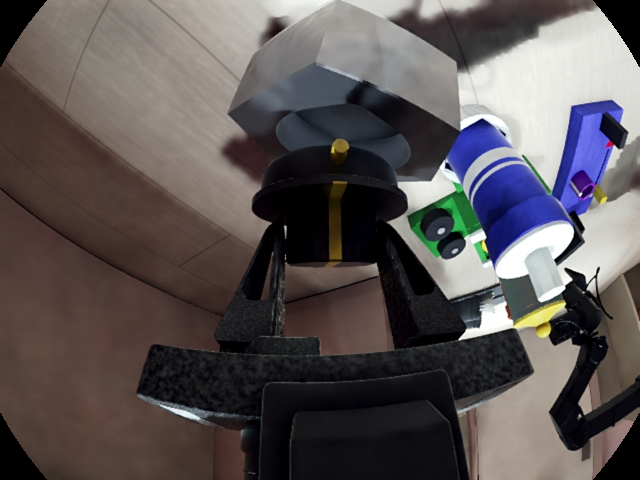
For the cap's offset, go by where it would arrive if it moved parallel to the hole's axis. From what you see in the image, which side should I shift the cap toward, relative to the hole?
The right
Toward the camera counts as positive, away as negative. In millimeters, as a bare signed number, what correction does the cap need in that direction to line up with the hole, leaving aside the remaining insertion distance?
-8.9
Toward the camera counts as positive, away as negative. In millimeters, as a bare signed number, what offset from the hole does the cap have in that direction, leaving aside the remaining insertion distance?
8.9
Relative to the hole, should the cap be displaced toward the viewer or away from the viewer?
Away from the viewer
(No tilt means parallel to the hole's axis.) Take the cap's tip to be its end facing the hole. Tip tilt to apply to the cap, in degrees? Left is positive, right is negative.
-11.6°
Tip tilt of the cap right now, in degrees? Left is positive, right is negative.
+11.6°
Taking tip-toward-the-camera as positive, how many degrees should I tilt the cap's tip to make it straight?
5.8 degrees
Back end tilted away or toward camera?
toward
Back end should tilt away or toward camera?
away
